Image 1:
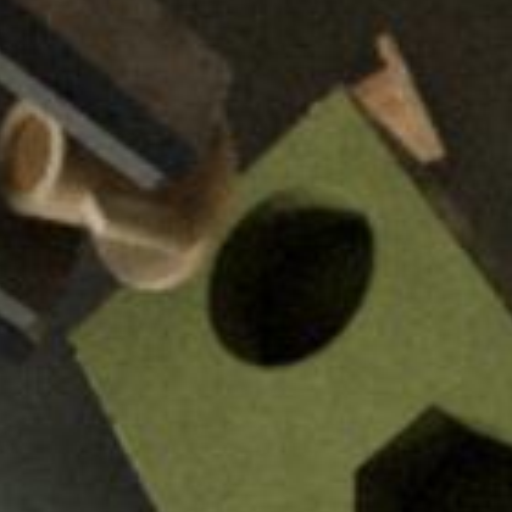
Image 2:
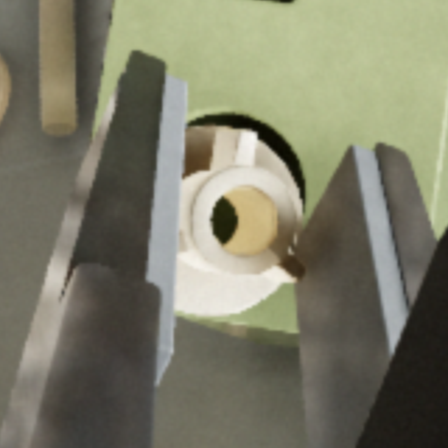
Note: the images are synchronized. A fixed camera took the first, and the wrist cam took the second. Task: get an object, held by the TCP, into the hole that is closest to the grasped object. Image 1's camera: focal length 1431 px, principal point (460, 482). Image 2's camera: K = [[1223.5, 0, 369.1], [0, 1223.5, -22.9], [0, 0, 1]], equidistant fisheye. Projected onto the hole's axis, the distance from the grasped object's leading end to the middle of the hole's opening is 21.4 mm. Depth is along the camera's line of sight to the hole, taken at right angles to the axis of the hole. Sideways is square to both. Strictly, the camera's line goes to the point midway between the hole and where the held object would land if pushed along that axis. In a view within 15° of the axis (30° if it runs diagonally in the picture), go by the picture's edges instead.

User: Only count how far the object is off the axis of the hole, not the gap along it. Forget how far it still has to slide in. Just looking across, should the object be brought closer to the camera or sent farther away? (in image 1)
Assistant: closer
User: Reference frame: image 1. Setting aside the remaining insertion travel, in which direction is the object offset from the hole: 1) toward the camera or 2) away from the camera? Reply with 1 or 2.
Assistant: 2
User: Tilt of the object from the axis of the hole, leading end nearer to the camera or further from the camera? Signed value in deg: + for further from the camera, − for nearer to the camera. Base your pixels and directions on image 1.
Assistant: -2
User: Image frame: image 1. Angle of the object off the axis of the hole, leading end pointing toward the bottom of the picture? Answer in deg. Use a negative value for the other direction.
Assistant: -18
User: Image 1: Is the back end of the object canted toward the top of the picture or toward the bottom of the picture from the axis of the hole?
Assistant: Down
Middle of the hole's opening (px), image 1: (288, 274)
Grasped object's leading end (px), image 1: (167, 186)
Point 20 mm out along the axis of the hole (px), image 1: (192, 204)
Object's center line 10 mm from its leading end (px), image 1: (95, 168)
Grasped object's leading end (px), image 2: (207, 220)
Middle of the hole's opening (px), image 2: (218, 193)
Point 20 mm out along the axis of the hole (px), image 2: (205, 192)
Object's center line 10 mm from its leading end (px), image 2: (226, 220)
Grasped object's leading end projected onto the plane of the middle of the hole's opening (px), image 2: (222, 218)
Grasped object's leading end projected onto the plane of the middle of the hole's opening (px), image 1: (271, 261)
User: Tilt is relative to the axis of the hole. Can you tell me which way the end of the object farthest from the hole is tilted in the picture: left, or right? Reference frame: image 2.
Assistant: Right
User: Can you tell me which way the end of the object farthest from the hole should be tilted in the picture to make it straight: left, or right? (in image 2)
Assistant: Left
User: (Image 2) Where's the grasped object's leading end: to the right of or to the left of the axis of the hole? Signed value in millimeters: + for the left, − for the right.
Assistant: 0
